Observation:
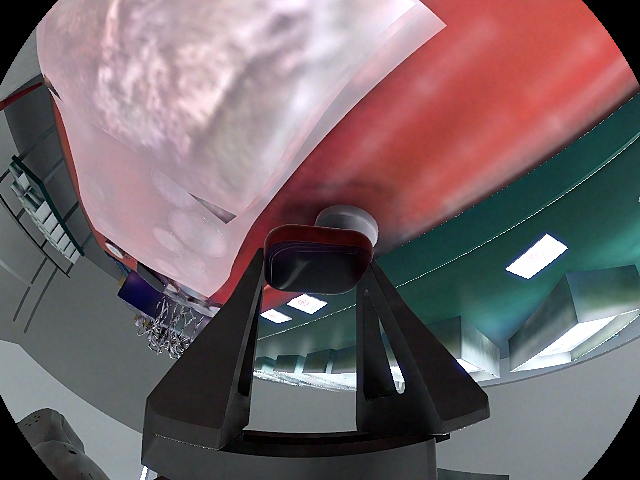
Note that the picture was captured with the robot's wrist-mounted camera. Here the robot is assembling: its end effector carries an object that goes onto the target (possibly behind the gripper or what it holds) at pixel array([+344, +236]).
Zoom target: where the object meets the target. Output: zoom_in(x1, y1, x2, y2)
zoom_in(250, 160, 430, 340)
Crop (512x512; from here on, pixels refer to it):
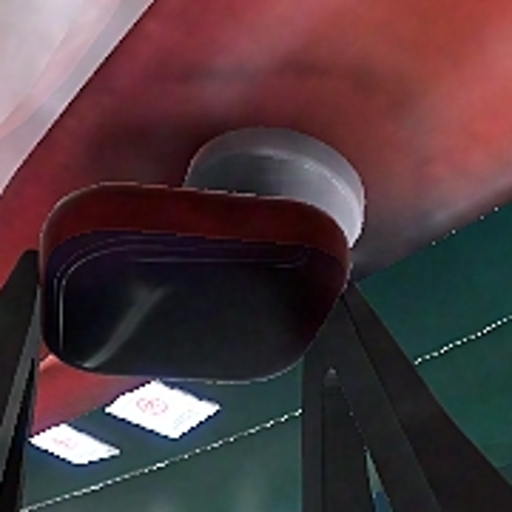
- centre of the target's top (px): [269, 217]
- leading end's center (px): [185, 262]
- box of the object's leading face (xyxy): [54, 168, 345, 330]
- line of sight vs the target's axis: 50°
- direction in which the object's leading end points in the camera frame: [-0.04, -0.77, 0.64]
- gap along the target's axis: 11.5 mm
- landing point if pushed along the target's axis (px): [202, 206]

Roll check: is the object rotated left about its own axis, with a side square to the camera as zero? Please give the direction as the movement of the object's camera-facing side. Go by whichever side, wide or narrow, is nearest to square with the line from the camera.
no

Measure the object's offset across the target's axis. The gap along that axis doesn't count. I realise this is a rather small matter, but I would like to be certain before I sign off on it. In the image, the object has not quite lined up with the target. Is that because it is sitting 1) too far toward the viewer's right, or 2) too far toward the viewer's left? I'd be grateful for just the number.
2

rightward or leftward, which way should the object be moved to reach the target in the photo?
rightward

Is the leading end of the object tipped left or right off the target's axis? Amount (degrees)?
15° left

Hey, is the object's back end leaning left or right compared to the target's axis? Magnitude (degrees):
15° right

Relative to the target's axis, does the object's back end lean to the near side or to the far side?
near side

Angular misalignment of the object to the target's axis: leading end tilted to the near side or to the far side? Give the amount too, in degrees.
3° to the far side

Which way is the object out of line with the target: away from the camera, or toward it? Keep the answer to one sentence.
It is out of line away from the camera.

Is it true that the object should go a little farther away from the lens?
No
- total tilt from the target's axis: 15°
